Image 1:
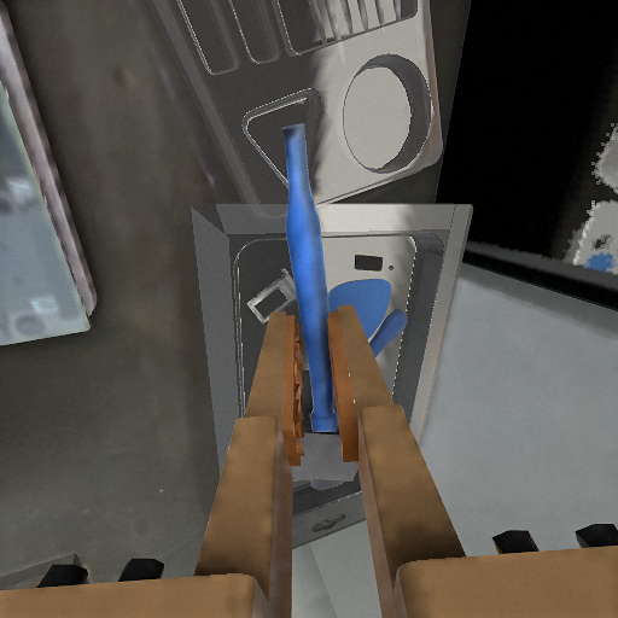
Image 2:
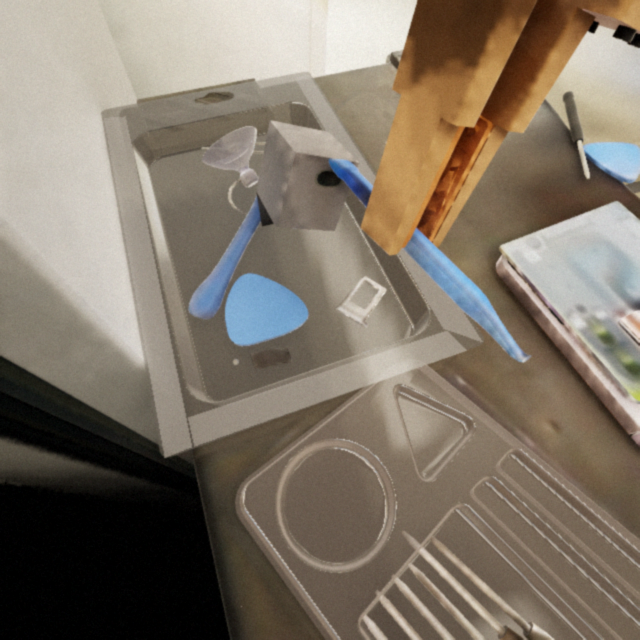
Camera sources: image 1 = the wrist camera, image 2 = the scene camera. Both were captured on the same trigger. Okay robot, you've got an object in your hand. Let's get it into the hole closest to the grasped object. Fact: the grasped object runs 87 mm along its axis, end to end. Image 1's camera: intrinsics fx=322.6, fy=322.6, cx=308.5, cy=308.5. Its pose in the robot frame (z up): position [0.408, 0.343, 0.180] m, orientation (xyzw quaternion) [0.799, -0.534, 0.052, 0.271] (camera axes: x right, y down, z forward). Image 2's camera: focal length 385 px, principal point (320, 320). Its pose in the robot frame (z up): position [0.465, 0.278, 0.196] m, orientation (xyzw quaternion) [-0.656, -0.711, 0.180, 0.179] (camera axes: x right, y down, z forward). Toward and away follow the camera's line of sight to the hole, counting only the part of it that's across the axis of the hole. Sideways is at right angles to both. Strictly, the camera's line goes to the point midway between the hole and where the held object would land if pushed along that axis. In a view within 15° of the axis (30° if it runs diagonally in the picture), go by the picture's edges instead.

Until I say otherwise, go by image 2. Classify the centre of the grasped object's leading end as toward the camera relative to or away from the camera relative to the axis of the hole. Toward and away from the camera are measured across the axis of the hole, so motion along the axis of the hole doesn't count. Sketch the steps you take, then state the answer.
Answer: Image 2: leading end at (336, 160), hole at (329, 178)
Image 1: leading end at (325, 431), hole at (321, 415)
Let g be the gap along the axis, d the offset away from image 2's camera, and s the offset to the right in image 2
s ≈ 5.9 mm
In image 2 it looks -2.9 mm out along the axis: 0.57 g + 0.82 d - 0.03 s = -2.9
In image 1 it looks 2.1 mm across the axis (right is positive): -0.93 d - 0.38 s = 2.1
Solving: g = 1.9 mm, d = -4.7 mm
Answer: toward
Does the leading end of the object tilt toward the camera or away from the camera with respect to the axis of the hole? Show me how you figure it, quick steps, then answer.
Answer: Leading end at (336, 160)
50 mm back along its center line: (430, 256)
If it were straight, that would be at (412, 242)
The difference has a component of 26.5 px away from the camera
At about 2.35 px/mm, that's 26.5 / 2.35 = 11.3 mm
Its tail end leans asin(11.3 / 50) = 13° that way, so its leading end points toward the camera
Answer: toward
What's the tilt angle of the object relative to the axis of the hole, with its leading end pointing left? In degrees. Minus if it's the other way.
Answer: +2
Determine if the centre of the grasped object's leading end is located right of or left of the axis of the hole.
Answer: right
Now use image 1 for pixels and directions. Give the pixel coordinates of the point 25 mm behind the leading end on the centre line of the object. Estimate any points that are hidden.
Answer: (318, 372)
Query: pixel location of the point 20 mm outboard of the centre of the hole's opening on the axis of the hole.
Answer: (330, 375)
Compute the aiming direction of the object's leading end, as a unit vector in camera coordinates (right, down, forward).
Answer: [0.10, 0.86, 0.49]
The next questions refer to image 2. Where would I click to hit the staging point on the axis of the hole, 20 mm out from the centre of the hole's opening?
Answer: (352, 207)
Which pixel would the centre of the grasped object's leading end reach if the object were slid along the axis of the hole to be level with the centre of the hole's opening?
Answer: (334, 157)
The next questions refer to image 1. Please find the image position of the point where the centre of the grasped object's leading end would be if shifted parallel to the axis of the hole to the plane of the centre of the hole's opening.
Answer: (324, 435)
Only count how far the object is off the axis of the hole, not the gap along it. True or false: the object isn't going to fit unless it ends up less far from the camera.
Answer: False
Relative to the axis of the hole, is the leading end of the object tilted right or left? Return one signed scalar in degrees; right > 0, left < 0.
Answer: +13
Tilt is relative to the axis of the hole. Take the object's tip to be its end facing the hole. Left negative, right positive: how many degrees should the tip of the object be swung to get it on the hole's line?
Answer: -13°
